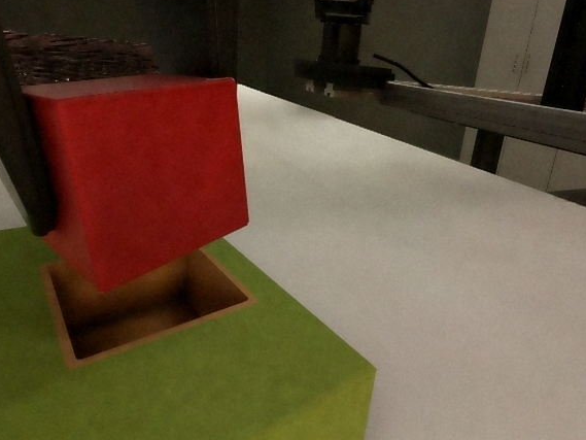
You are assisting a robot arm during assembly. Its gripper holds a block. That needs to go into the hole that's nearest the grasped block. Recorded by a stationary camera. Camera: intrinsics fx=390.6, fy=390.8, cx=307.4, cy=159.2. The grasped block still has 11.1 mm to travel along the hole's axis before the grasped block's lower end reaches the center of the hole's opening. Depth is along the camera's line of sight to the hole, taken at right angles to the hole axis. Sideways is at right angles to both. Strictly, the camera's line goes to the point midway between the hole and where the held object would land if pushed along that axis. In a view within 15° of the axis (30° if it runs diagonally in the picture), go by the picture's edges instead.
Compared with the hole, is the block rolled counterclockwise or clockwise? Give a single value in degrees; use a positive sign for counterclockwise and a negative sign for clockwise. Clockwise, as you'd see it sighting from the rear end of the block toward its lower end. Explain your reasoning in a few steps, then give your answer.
Across its lower end, its midline runs from x=64, y=263 to x=206, y=207
Matched to the hole, that would run from x=61, y=258 to x=212, y=210
So it's rolled about 10° counterclockwise
Answer: 10
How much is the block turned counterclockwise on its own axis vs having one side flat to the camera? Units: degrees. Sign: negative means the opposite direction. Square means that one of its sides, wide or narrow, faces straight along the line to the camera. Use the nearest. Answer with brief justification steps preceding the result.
Across its lower end, its midline runs from x=64, y=263 to x=206, y=207
Square to the camera, that would run from x=60, y=250 to x=218, y=215
So it's rolled about 23° counterclockwise
Answer: 23
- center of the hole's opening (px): x=146, y=282
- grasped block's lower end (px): x=145, y=231
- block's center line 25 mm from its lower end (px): x=122, y=103
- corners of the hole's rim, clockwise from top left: x=47, y=266, x=186, y=236, x=250, y=299, x=76, y=361
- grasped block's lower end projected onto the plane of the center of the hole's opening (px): x=145, y=282
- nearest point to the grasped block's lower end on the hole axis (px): x=146, y=231
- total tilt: 9°
